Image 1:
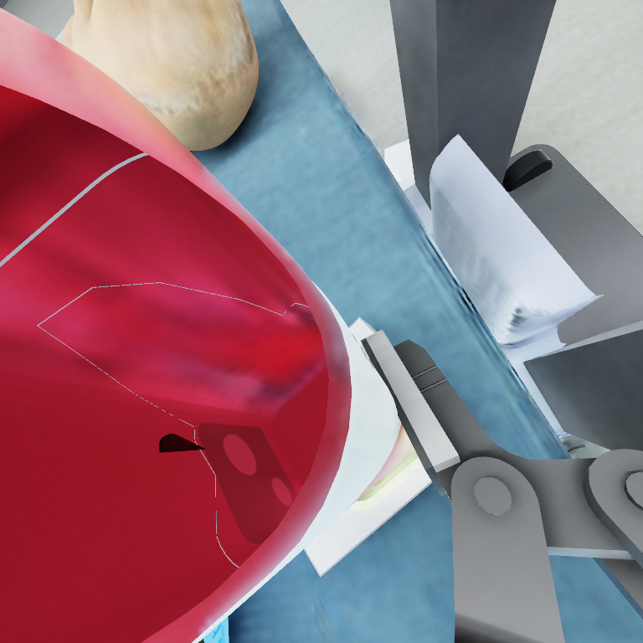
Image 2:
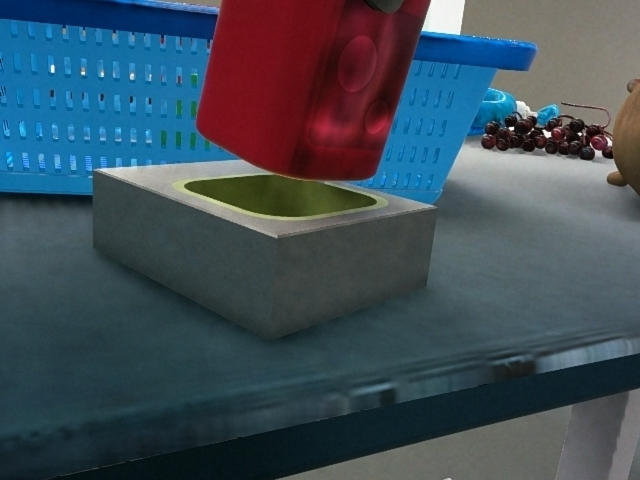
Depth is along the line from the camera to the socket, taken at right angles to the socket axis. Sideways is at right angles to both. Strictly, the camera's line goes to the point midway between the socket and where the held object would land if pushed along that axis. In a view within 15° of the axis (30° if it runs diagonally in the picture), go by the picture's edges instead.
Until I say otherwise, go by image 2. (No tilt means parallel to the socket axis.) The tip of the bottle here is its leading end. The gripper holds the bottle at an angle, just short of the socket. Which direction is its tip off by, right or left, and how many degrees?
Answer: Left, 10 degrees

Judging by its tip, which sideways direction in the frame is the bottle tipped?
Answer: Left

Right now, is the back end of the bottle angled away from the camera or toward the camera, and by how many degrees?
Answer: Toward the camera, 4 degrees

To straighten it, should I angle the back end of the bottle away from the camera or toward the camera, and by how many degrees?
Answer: Away from the camera, 4 degrees

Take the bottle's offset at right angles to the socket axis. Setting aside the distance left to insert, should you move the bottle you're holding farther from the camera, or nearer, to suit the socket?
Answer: Nearer

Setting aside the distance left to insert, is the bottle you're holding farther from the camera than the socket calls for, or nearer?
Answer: Farther
